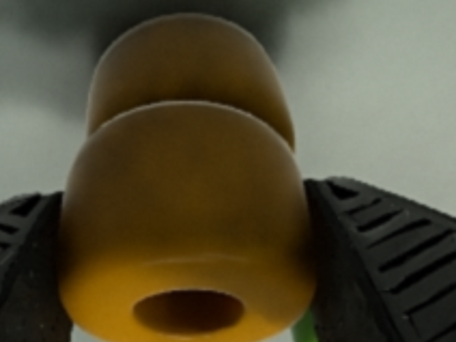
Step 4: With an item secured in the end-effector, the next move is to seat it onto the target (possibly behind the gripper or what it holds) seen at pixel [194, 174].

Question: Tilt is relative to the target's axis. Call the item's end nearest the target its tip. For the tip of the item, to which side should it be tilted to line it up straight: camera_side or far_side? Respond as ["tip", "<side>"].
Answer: ["tip", "far_side"]
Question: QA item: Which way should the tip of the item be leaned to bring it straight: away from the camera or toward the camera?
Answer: The tip should be leaned 8° away from the camera.
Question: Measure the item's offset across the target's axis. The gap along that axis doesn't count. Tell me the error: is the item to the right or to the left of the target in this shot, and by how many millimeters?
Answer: To the left, 1.3 millimeters
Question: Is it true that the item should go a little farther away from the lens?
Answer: Yes
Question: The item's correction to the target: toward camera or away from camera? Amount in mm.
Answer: Away from camera, 3.3 mm.
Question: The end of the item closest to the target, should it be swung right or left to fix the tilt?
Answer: It should be swung left.
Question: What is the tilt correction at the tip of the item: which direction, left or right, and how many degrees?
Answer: Left, 4°
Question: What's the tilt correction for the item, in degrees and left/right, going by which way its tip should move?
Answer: 4° left
